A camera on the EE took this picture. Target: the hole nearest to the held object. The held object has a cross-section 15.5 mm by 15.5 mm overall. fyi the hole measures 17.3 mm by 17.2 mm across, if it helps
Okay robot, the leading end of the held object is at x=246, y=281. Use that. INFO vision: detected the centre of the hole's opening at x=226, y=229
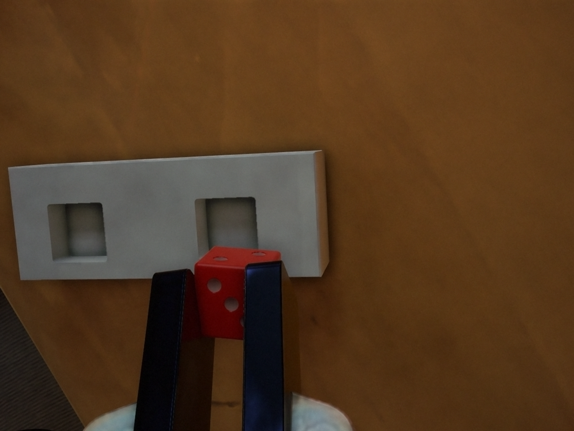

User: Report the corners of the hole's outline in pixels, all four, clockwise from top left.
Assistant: x=194, y=198, x=255, y=196, x=259, y=259, x=198, y=260

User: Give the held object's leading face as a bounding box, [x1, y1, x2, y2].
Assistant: [211, 245, 281, 317]

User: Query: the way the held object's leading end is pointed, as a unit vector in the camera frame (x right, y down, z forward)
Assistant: [0.13, -0.18, 0.98]

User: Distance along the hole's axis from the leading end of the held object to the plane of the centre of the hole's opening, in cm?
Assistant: 2.9 cm

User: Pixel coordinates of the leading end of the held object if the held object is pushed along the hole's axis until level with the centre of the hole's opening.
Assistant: x=272, y=255

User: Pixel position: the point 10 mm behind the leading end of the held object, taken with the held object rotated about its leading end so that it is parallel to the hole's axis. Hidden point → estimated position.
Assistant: x=234, y=292

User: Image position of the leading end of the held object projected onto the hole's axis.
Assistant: x=190, y=248

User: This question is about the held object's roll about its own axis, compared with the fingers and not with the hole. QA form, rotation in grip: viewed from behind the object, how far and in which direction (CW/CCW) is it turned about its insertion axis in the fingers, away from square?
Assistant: 9.6° CW

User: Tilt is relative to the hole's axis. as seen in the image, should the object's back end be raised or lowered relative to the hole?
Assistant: it should be raised.

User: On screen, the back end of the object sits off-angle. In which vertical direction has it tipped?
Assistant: Down

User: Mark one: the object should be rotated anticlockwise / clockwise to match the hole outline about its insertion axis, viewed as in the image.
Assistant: anticlockwise

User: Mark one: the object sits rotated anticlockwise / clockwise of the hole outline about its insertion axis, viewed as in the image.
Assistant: clockwise

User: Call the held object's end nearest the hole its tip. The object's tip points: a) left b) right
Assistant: a

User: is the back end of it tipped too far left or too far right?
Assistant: right

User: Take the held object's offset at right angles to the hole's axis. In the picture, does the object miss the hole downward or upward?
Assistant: It misses downward in the picture.

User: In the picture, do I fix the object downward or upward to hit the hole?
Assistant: Fix it upward in the picture.
